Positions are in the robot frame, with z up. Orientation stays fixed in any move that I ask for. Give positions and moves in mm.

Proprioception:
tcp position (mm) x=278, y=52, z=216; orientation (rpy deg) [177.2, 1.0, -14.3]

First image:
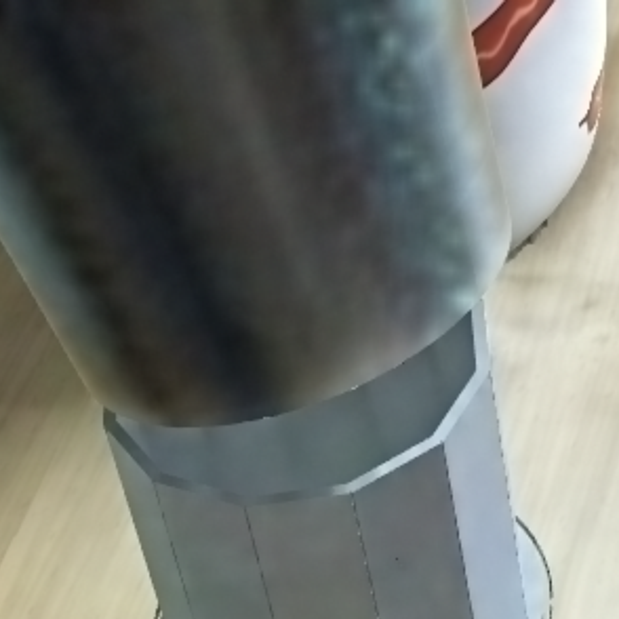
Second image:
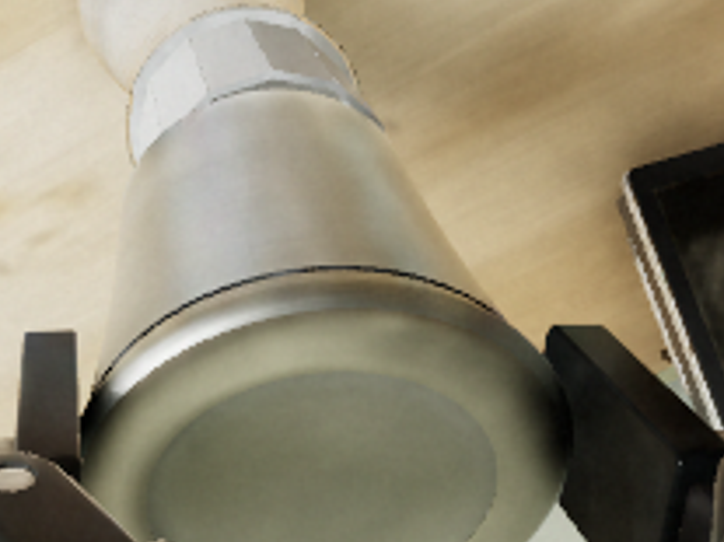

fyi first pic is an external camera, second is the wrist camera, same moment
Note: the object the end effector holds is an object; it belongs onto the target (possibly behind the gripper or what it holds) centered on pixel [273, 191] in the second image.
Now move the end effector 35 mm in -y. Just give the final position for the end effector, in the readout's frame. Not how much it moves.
x=278, y=17, z=216
